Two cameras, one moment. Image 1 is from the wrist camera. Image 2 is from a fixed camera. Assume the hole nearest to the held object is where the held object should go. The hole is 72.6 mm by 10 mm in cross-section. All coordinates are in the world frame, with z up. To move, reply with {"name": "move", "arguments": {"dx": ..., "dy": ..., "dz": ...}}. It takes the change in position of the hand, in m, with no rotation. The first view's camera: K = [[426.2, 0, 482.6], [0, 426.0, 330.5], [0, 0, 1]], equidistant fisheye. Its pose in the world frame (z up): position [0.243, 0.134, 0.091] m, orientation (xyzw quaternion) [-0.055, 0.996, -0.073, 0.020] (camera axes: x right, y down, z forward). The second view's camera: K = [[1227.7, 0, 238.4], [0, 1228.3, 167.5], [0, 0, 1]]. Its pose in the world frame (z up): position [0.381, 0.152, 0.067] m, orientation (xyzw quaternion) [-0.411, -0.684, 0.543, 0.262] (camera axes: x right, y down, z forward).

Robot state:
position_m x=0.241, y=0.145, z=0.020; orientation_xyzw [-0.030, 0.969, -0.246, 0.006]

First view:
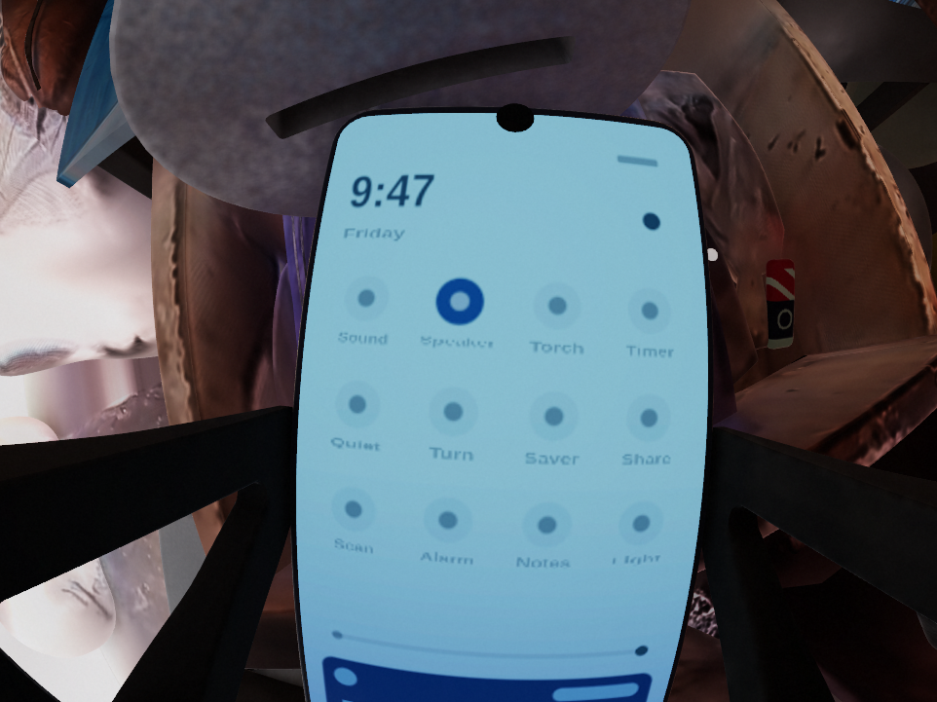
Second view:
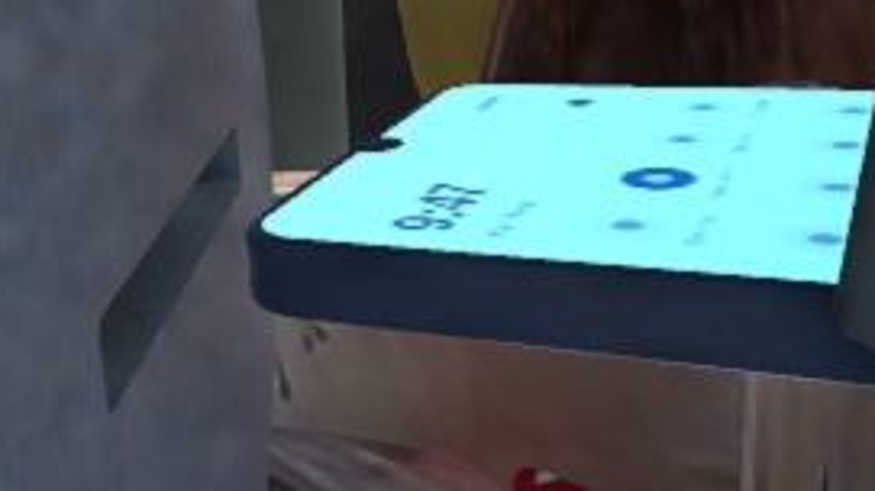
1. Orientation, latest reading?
[-0.030, 0.969, -0.246, 0.006]
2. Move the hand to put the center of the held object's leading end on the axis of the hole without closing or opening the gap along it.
{"name": "move", "arguments": {"dx": 0.015, "dy": 0.006, "dz": -0.002}}
